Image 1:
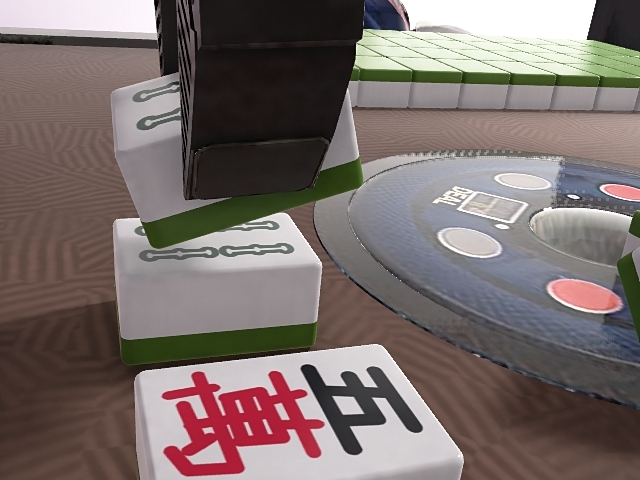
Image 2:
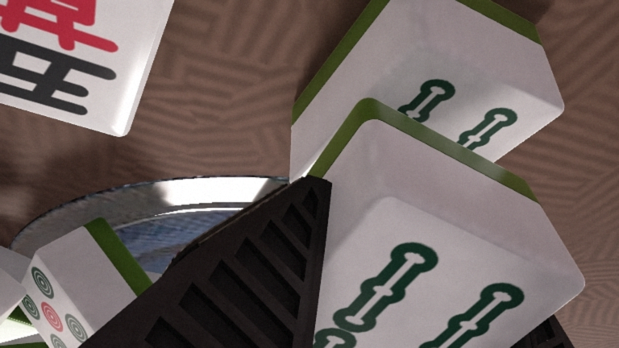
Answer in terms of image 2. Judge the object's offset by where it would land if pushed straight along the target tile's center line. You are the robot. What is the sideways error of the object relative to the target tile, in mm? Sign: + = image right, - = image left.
-10.3 mm
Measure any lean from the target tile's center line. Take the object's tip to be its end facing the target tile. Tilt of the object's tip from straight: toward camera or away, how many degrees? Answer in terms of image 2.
Away, 19°
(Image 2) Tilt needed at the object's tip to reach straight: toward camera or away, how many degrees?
Toward, 19°
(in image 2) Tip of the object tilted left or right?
Left
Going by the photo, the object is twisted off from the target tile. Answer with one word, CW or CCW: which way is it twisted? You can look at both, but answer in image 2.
CW
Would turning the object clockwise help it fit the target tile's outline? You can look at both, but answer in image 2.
No.
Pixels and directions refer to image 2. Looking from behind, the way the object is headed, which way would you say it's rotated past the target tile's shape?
Clockwise.
